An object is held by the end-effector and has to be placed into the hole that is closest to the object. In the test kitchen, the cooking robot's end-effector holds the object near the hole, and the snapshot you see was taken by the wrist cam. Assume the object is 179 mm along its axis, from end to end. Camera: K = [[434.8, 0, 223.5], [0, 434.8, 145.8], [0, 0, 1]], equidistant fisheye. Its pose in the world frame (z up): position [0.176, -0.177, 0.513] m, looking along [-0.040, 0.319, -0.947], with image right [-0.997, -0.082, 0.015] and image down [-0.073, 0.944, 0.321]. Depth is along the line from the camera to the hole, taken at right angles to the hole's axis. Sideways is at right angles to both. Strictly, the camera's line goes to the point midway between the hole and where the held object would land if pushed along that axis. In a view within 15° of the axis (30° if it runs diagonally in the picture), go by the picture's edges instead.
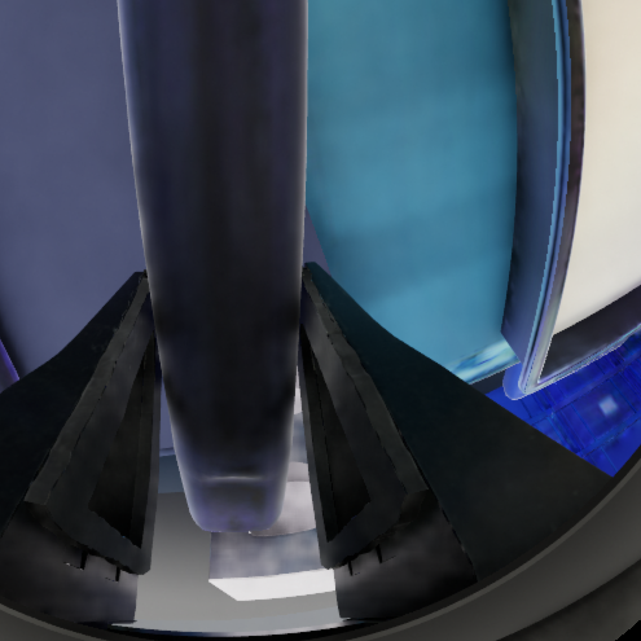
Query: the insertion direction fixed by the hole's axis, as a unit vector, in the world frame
[-0.34, 0.94, 0.00]
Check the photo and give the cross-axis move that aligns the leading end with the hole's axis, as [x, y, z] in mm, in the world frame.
[-14.3, -5.1, -0.6]
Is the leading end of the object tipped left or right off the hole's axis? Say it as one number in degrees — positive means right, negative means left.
-12
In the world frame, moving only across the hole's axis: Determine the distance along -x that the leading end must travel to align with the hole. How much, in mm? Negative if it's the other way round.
+14
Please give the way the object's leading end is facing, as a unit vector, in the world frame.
[-0.12, 0.99, 0.02]
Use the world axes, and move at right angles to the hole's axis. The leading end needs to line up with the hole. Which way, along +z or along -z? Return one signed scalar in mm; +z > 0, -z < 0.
-1
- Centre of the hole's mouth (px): (282, 500)
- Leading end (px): (236, 499)
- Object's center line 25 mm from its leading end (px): (234, 467)
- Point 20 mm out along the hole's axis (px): (272, 478)
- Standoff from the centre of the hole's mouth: 8 mm
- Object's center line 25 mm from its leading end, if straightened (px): (216, 470)
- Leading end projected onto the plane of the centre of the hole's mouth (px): (241, 507)
